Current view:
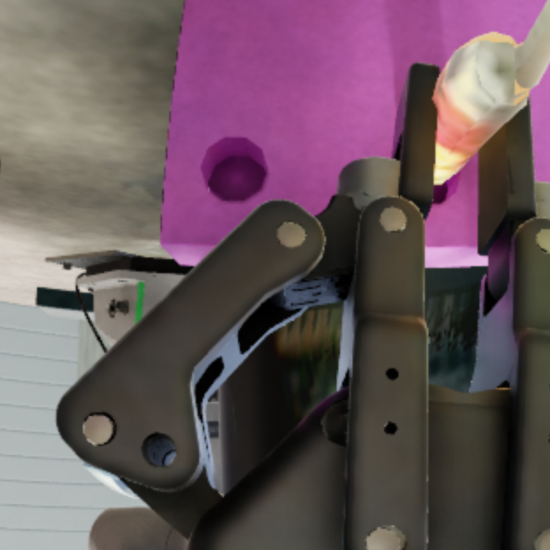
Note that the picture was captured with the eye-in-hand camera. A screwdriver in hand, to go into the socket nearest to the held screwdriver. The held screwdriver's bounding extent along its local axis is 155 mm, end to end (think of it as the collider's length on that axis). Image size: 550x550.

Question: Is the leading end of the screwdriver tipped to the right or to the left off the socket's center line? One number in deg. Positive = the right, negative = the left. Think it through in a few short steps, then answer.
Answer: Leading end at (431, 155)
50 mm back along its center line: (468, 96)
If it were straight, that would be at (475, 84)
The difference has a component of 6.8 px to the left
At about 4.3 px/mm, that's 6.8 / 4.3 = 1.6 mm
Its rear end leans asin(1.6 / 50) = 2° that way, so its leading end points to the right
So: 2

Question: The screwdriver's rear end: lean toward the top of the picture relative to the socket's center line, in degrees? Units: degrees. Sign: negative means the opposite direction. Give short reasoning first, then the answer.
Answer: Leading end at (431, 155)
50 mm back along its center line: (468, 96)
If it were straight, that would be at (475, 84)
The difference has a component of 12.9 px toward the bottom of the picture
At about 4.02 px/mm, that's 12.9 / 4.02 = 3.2 mm
Its rear end leans asin(3.2 / 50) = 4° that way, so its leading end points toward the top of the picture
So: -4

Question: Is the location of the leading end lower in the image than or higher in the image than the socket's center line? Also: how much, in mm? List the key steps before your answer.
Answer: Leading end at (431, 155), socket at (428, 172)
Gap along the axis ≈ 2.0 mm
Pushed straight in, it lands at (429, 157)
Its miss has a component of 14.6 px toward the top of the picture
Scale that way ≈ 3.18 px/mm
Offset = 14.6 / 3.18 = 4.6 mm
So: higher, 4.6 mm

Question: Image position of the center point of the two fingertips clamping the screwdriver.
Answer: (460, 96)

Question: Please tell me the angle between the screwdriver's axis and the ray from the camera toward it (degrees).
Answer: 18°

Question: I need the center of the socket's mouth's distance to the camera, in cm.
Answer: 19.3 cm
